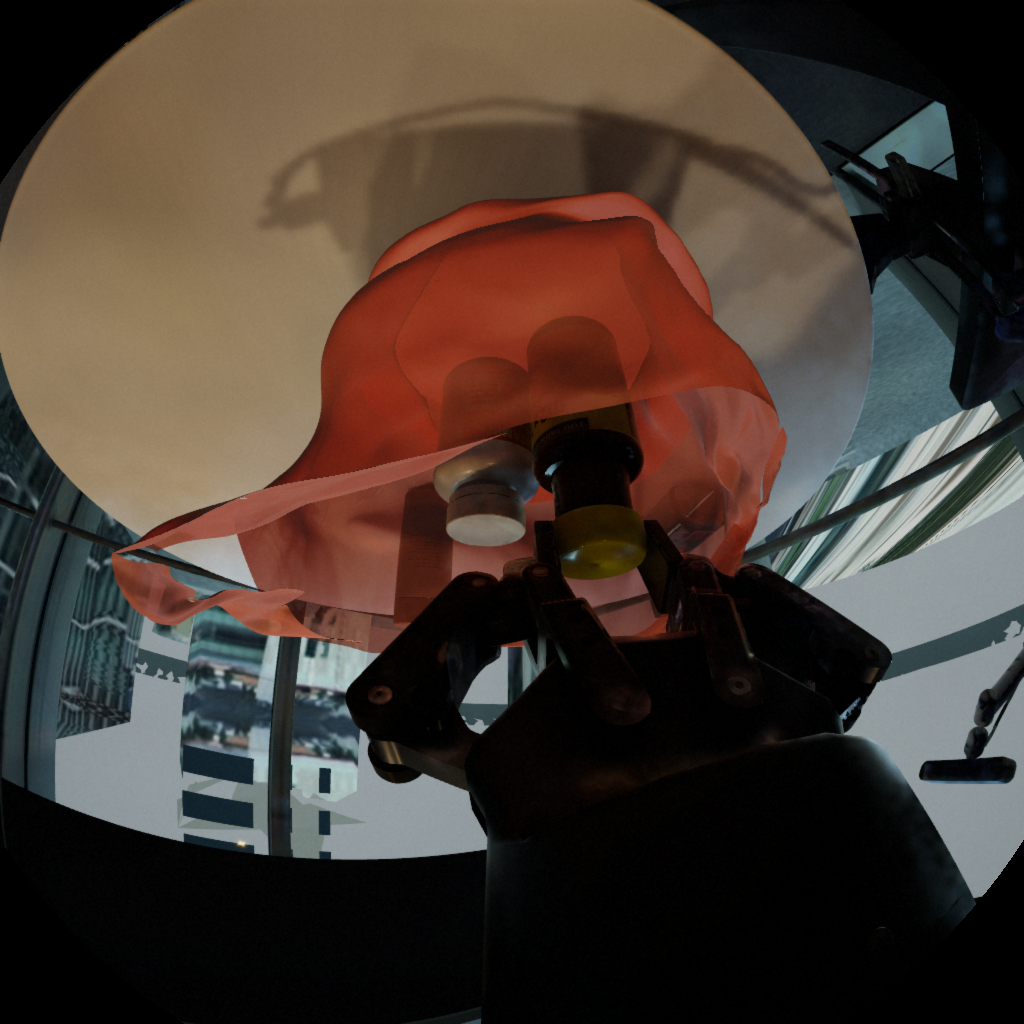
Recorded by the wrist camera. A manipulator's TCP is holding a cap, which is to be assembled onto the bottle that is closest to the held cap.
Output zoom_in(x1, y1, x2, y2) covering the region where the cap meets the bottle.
zoom_in(510, 480, 650, 620)
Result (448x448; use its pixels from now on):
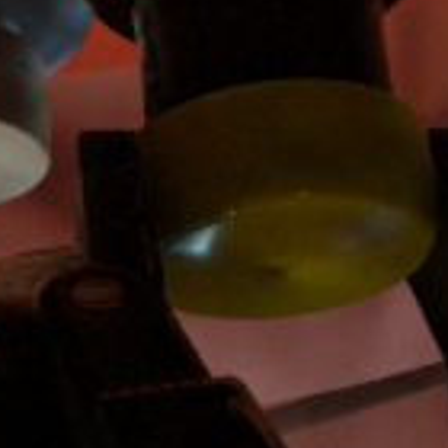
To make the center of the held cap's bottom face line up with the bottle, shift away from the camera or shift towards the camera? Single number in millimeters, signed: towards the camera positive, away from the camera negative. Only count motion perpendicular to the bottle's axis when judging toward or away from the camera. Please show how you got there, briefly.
Leading end at x=272, y=160, bottle at x=272, y=131
Gap along the axis ≈ 4.0 mm
Pushed straight on, it lands at x=269, y=131
Its miss has a component of 0.3 px towards the camera
Scale that way ≈ 3.24 px/mm
Offset = 0.3 / 3.24 = 0.1 mm
Answer: -0.1
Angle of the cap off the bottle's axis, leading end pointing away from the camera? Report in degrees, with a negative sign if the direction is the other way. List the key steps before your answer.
Leading end at x=272, y=160
10 mm back along its center line: x=281, y=231
If it were straight, that would be at x=279, y=233
The difference has a component of 1.8 px towards the camera
At about 2.8 px/mm, that's 1.8 / 2.8 = 0.6 mm
Its tail end leans asin(0.6 / 10) = 3° that way, so its leading end points away from the camera
Answer: +3
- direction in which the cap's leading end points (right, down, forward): [-0.02, -0.86, 0.51]
